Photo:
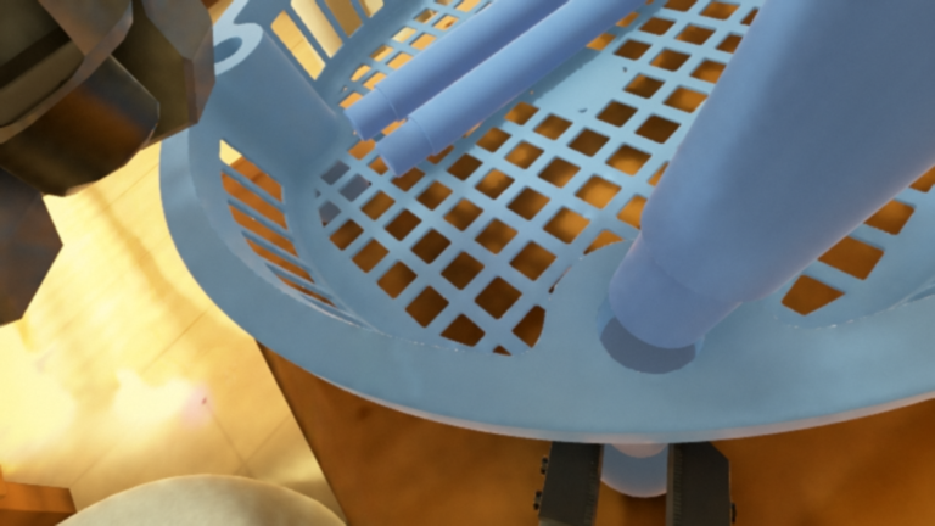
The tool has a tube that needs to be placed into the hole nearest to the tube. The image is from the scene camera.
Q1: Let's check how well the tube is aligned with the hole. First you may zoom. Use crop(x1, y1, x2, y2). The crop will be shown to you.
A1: crop(420, 10, 880, 470)
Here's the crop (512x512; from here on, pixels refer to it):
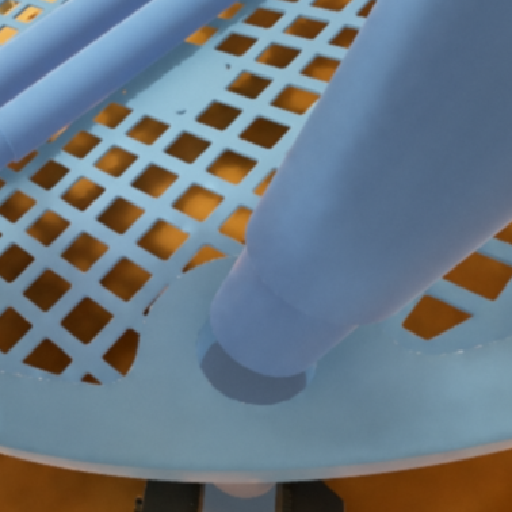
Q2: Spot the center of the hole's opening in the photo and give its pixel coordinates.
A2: (254, 349)
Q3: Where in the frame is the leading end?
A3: (262, 328)
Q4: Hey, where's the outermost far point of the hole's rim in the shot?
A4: (261, 301)
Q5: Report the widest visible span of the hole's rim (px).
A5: 122 px
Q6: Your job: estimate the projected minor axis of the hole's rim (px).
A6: 102 px
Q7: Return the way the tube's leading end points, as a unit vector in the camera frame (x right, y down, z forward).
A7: [-0.06, 0.56, 0.83]
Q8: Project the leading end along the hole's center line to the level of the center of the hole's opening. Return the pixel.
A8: (261, 336)
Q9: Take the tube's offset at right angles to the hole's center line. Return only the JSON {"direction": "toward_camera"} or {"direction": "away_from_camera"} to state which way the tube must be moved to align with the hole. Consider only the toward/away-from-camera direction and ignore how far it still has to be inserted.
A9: {"direction": "toward_camera"}
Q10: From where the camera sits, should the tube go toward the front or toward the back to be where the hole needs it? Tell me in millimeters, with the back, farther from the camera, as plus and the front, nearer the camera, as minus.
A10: -2.6 mm
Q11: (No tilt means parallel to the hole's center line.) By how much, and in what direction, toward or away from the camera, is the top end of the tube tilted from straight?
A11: 8° away from the camera
